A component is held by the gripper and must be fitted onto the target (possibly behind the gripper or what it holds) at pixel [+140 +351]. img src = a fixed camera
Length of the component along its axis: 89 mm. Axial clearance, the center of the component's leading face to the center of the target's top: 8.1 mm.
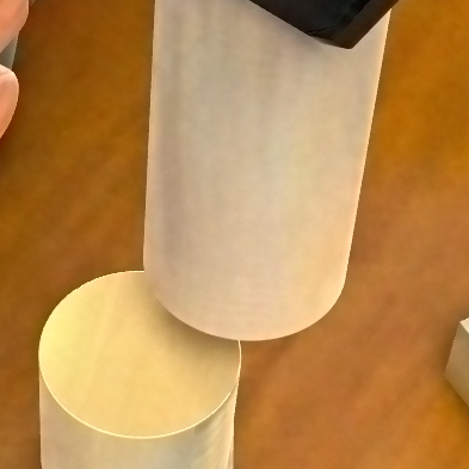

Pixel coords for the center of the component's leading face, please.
(245, 264)
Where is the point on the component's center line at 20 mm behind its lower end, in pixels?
(255, 168)
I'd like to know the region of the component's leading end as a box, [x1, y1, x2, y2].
[143, 190, 345, 342]
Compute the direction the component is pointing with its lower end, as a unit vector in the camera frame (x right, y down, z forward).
[-0.12, 0.64, 0.76]
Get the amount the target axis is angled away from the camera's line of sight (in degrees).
34
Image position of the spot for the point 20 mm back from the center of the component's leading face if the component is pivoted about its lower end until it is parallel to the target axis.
(255, 178)
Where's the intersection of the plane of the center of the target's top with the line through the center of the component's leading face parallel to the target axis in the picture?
(240, 296)
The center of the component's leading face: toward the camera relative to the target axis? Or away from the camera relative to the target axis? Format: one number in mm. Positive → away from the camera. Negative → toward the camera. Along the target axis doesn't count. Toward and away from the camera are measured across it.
11.6
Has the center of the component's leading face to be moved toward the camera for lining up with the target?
yes
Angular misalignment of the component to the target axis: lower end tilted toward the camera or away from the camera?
toward
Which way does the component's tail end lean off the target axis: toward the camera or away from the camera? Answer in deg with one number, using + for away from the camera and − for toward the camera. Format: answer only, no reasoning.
5
